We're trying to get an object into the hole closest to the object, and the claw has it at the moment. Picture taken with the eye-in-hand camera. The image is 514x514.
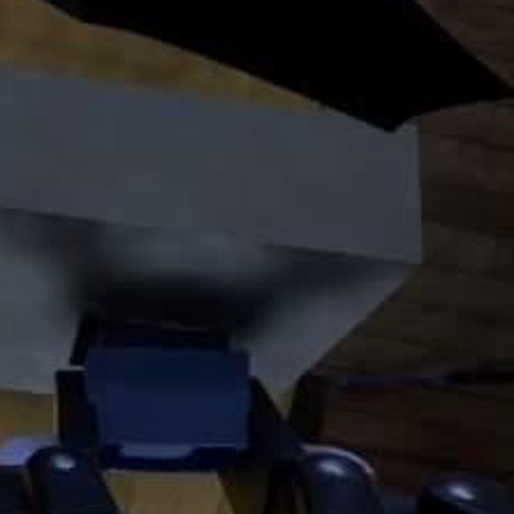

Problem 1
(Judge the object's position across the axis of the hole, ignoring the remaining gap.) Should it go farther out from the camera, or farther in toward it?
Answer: Farther out from the camera, 15.0 mm.
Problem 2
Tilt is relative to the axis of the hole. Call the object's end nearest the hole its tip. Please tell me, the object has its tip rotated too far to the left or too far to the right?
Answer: Too far to the left.
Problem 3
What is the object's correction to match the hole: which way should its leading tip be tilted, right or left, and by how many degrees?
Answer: Right, 4 degrees
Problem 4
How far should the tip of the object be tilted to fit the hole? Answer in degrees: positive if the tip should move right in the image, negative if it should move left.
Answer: +4°
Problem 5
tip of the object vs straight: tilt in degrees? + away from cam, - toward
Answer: -4°
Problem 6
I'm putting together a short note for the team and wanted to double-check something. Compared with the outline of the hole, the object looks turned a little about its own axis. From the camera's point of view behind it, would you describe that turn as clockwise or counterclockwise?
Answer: Counterclockwise
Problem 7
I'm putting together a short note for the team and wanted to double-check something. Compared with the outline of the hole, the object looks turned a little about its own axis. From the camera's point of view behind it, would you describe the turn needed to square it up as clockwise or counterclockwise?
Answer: Clockwise
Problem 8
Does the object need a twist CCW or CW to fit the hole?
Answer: It needs a 3° twist CW.
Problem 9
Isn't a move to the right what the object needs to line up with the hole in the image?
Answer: No
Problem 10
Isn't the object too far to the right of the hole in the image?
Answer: Yes
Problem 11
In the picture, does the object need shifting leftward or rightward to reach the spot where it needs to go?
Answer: It needs shifting leftward.
